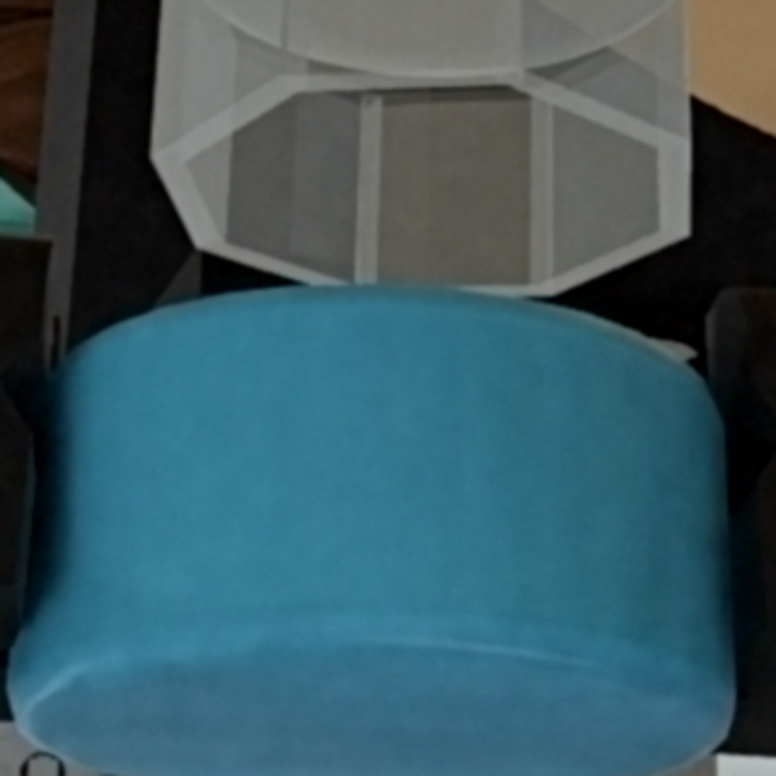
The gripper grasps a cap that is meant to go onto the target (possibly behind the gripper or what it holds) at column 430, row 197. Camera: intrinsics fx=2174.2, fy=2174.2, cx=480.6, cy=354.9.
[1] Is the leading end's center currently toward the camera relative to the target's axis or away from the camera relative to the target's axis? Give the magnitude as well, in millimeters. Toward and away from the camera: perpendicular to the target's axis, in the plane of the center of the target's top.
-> Away, 2.5 mm
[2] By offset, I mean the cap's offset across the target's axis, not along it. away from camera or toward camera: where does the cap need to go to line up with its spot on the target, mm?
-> toward camera, 2.5 mm
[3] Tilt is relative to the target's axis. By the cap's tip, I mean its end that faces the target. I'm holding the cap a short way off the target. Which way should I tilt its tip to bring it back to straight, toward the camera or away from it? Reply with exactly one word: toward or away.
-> toward
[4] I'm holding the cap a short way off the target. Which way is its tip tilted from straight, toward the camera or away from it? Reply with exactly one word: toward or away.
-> away
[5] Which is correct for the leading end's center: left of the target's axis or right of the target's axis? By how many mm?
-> Left, 2.0 mm
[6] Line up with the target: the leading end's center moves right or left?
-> Right
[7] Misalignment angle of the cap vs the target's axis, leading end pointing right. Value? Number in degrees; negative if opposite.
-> 0
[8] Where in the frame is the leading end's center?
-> (380, 415)
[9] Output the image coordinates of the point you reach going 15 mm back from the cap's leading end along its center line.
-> (373, 742)
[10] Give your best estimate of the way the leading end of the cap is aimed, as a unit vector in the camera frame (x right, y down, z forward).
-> [0.00, -0.92, 0.39]
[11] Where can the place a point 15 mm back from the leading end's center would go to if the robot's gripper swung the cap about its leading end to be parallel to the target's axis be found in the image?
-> (370, 745)
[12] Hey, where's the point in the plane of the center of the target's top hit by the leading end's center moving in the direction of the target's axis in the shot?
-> (386, 218)
